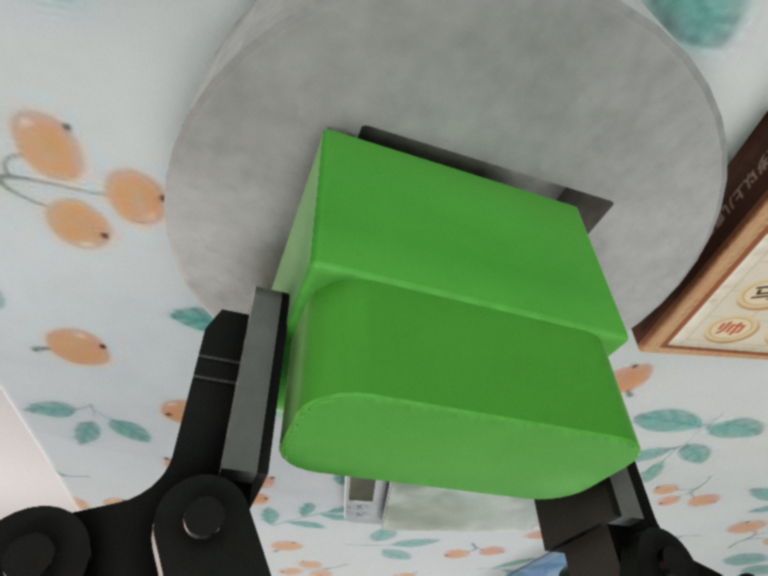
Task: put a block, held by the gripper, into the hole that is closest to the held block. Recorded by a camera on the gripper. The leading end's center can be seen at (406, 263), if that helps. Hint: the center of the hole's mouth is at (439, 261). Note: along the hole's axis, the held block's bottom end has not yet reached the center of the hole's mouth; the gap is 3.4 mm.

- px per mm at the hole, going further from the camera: 2.6
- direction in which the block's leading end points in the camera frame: [-0.02, -0.75, 0.66]
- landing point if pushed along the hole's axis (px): (406, 254)
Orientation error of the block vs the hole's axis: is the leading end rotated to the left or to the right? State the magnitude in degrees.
0°
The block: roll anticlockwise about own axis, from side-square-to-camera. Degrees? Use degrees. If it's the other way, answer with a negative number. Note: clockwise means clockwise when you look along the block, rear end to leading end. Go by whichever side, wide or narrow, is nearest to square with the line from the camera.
-25
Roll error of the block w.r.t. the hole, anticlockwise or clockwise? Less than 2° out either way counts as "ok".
ok
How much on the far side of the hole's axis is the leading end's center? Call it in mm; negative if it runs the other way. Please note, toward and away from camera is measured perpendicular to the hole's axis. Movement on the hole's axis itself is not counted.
-4.1
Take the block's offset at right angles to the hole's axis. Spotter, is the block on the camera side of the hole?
Yes
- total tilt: 1°
